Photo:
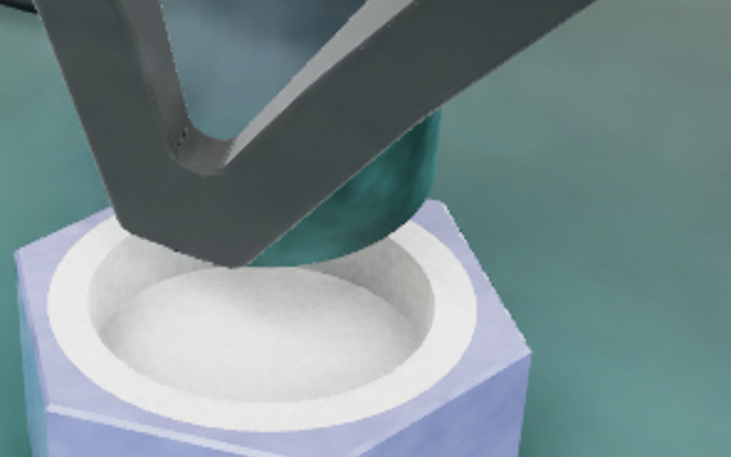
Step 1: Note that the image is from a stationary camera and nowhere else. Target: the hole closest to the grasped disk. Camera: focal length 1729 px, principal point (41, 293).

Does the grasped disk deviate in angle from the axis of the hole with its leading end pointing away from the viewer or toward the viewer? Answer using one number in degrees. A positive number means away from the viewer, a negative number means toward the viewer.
7
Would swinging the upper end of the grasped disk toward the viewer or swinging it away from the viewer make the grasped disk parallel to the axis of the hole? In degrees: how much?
away, 7°
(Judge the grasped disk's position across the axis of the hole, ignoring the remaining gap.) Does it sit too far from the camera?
Yes.
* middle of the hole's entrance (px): (259, 295)
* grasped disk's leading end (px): (266, 159)
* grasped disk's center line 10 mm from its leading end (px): (266, 89)
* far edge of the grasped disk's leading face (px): (268, 64)
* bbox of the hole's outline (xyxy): [87, 203, 435, 402]
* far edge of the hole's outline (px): (261, 203)
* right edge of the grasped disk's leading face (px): (436, 159)
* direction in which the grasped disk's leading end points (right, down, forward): [0.09, 0.74, 0.67]
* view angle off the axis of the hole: 55°
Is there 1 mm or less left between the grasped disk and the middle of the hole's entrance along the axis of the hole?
no
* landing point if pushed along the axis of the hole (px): (264, 244)
